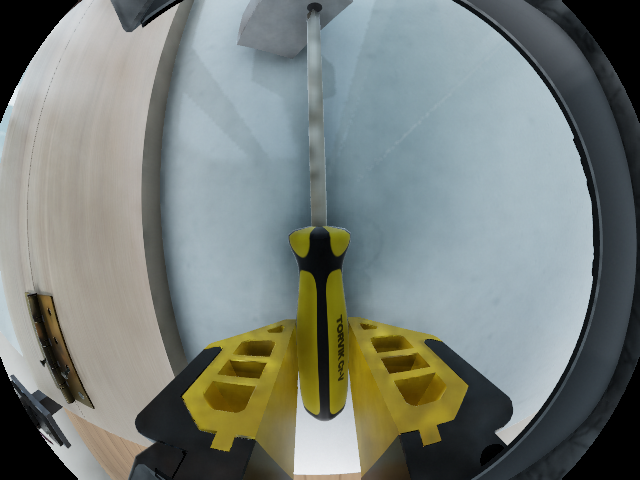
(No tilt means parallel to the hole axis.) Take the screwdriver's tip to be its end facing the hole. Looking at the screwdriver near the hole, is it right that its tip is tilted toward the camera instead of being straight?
Yes
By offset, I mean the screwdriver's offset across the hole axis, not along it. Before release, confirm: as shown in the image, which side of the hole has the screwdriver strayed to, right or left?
Left
